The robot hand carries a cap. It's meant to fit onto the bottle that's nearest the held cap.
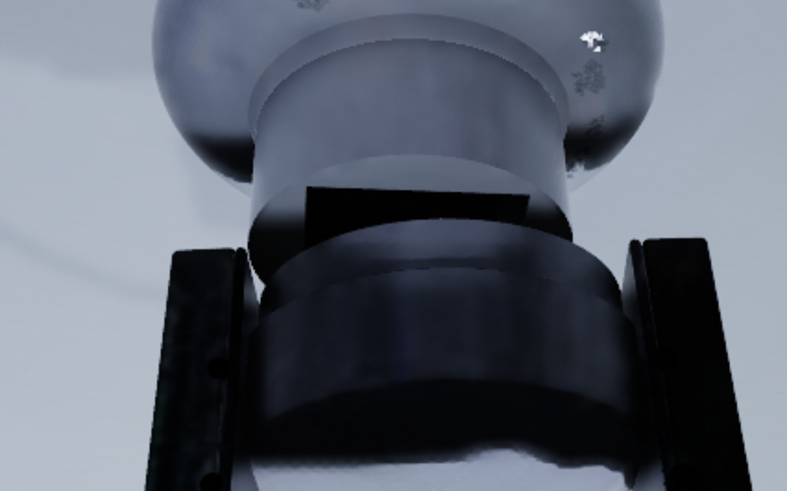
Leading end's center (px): (439, 312)
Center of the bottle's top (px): (410, 252)
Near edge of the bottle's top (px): (406, 153)
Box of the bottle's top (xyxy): [248, 154, 574, 334]
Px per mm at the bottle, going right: 10.1
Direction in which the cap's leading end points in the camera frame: [-0.01, -0.81, 0.59]
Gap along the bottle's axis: 3 mm
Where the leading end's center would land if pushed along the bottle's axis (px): (439, 288)
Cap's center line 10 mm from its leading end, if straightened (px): (442, 401)

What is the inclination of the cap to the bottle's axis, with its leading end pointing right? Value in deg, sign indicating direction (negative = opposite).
0

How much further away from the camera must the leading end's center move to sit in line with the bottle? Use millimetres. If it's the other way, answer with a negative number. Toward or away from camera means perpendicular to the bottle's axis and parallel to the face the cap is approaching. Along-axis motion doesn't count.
-7

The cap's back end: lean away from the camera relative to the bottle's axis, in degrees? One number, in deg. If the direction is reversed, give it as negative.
3

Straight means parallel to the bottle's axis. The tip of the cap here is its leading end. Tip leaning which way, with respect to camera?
Toward the camera.

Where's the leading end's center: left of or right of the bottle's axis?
Right
